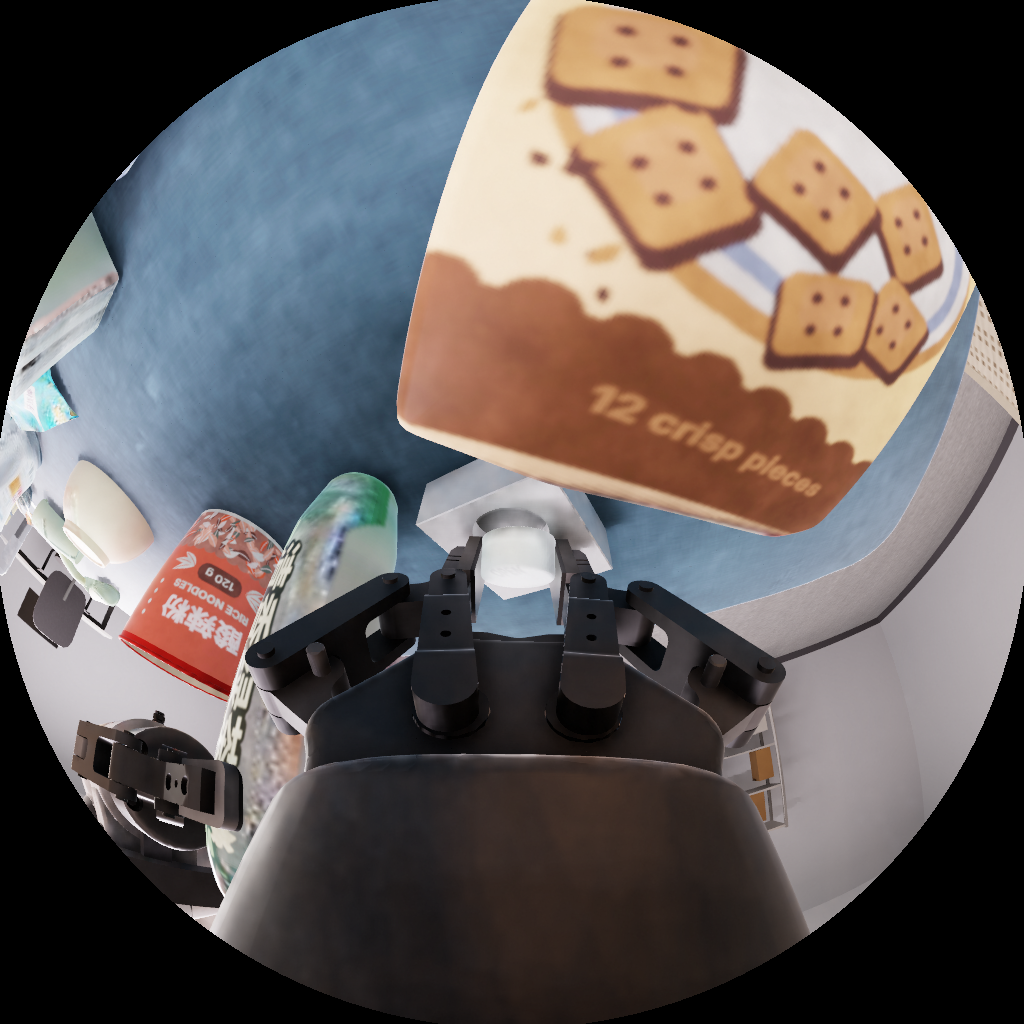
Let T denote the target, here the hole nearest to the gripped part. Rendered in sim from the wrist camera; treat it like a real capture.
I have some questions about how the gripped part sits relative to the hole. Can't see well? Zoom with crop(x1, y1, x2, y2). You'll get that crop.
crop(480, 460, 660, 640)
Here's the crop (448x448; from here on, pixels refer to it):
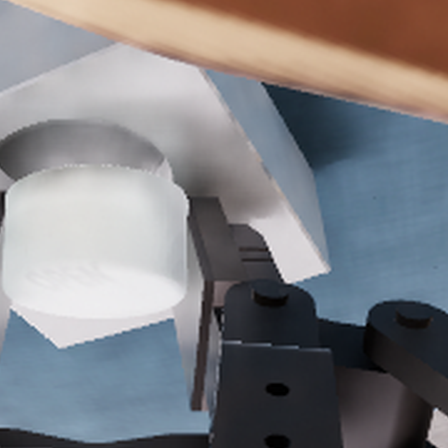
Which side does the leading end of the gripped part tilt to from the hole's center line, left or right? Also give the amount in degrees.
1 degree right
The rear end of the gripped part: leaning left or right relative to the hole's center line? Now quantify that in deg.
1 degree left
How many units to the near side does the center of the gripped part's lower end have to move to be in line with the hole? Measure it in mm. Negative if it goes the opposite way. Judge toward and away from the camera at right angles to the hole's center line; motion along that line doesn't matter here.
-3.0
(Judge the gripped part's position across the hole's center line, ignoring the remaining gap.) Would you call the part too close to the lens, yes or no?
Yes
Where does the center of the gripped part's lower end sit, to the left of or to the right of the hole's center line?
Right
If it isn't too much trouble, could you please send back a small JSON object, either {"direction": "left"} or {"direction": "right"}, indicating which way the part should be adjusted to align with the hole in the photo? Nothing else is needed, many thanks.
{"direction": "left"}
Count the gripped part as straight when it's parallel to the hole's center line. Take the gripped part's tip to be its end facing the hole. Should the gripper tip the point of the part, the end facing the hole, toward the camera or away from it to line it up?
Away from it
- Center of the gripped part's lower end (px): [96, 202]
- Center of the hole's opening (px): [76, 184]
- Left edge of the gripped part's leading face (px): [5, 199]
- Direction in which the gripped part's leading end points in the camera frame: [0.03, -0.89, 0.45]
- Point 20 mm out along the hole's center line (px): [73, 279]
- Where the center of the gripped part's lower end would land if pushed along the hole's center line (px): [97, 173]
